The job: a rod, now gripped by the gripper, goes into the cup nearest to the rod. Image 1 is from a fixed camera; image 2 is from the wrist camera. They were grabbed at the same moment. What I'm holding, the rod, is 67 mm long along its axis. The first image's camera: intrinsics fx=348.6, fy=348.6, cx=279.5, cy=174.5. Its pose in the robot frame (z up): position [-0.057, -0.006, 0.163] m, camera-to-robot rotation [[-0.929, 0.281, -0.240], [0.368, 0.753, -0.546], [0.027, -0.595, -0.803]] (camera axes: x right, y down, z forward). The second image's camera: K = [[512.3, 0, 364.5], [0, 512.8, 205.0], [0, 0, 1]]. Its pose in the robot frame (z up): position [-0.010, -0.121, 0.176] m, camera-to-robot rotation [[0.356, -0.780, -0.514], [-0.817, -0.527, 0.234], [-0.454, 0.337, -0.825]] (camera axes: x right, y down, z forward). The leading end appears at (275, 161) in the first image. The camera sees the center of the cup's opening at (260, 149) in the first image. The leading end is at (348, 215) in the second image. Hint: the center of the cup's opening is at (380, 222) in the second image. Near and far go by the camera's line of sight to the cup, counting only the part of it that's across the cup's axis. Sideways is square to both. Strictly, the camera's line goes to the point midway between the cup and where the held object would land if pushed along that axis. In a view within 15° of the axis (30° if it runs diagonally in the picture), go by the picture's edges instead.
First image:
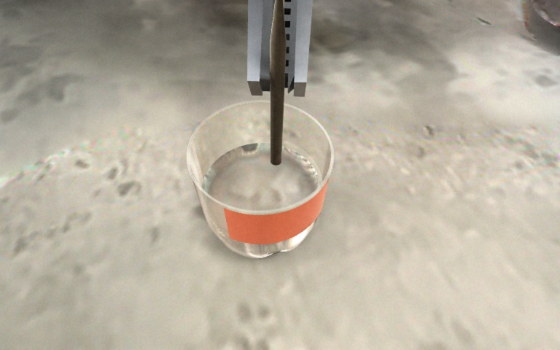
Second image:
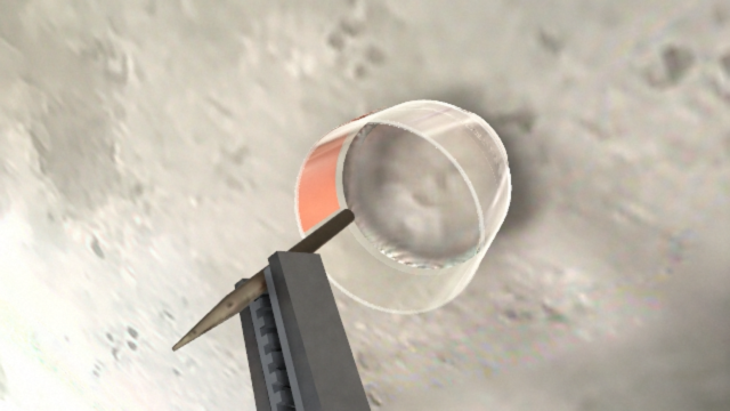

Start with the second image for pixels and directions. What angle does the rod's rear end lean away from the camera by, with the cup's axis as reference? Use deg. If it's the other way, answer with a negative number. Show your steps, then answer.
If it were straight, the rod would be seen about 37° from end-on
It's seen about 36° from end-on
Its rear end leans 37 - 36 = 1° towards the camera, so its leading end points away from the camera
Answer: -1
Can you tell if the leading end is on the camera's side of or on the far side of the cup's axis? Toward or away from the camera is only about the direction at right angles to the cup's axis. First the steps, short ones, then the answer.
The second image: leading end at (348, 215), cup at (380, 222)
The first image: leading end at (275, 161), cup at (260, 149)
Let g be the gap along the axis, d the offset away from the second image's camera, and s the offset downward in the second image
s ≈ -7.4 mm
In the second image it looks 5.7 mm out along the axis: 0.56 g + 0.83 d + 0.04 s = 5.7
In the first image it looks -4.9 mm out along the axis: 0.65 g - 0.05 d + 0.76 s = -4.9
Solving: g = 1.6 mm, d = 6.2 mm
Answer: far side
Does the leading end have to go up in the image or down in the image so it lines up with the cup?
down
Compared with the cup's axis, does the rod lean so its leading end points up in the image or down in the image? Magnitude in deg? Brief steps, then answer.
Leading end at (348, 215)
50 mm back along its center line: (235, 301)
If it were straight, that would be at (232, 300)
The difference has a component of 2.6 px down in the image
At about 4.81 px/mm, that's 2.6 / 4.81 = 0.5 mm
Its rear end leans asin(0.5 / 50) = 1° that way, so its leading end points up in the image
Answer: 1° up
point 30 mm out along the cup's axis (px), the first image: (259, 90)
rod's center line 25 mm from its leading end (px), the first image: (276, 113)
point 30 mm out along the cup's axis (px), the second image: (326, 269)
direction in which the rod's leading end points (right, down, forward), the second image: [0.44, -0.34, 0.83]
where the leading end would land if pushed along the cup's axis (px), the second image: (350, 213)
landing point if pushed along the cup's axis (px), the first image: (275, 163)
